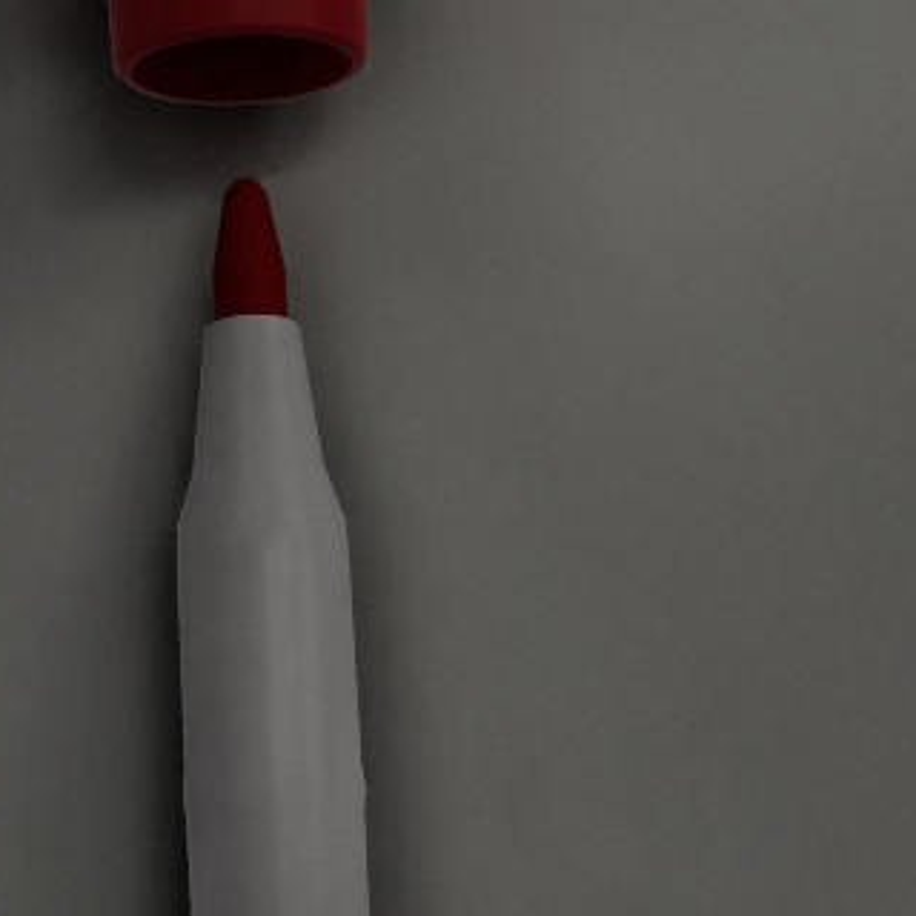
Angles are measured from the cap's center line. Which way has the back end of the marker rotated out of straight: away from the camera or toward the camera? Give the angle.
Toward the camera, 7°
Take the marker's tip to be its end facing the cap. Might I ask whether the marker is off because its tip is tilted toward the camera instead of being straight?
No
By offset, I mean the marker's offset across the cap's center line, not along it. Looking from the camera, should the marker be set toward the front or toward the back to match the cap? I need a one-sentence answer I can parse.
It should be set toward the front.
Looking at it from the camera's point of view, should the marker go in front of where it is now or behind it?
front
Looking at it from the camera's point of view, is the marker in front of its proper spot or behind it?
behind
